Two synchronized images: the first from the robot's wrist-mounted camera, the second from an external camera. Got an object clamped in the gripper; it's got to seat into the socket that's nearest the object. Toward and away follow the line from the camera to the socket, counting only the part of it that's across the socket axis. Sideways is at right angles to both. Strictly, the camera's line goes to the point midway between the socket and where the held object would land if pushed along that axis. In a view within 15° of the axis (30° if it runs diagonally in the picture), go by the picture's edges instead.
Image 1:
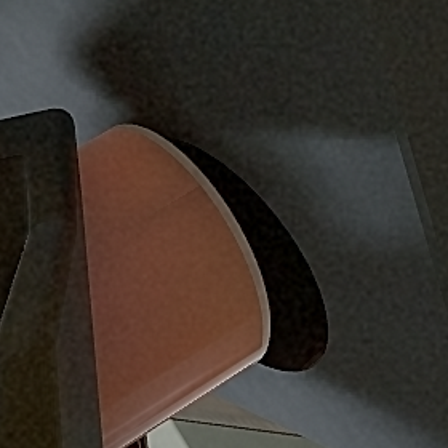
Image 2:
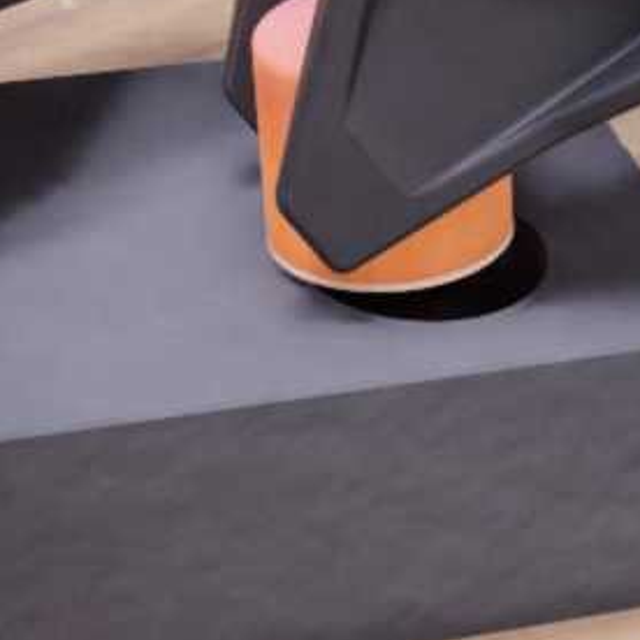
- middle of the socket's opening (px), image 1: [220, 256]
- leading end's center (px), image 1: [181, 246]
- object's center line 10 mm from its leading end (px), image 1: [101, 295]
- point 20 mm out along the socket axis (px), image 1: [73, 378]
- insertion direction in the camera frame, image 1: [0.69, -0.54, 0.48]
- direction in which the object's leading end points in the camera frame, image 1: [0.76, -0.45, 0.47]
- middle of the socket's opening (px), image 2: [421, 251]
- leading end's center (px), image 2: [390, 233]
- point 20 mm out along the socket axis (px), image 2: [431, 94]
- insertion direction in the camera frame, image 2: [-0.08, 0.82, 0.56]
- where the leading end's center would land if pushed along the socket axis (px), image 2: [389, 247]
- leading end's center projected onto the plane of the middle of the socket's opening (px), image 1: [195, 235]

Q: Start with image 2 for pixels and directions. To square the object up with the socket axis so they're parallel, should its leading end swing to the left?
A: yes

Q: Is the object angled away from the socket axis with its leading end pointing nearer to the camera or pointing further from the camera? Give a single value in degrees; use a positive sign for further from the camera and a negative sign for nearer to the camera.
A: -3.1

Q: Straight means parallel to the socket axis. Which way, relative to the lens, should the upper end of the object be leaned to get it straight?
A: Toward the lens

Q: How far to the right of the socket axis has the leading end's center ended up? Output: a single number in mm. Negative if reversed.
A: -3.5

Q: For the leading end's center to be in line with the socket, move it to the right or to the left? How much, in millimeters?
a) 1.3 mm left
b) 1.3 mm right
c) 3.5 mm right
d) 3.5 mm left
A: c

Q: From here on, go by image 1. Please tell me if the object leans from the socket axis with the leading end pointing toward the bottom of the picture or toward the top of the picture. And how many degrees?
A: down, 7.0°

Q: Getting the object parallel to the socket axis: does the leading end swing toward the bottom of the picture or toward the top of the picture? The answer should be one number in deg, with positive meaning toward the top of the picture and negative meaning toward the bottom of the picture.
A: +7.0
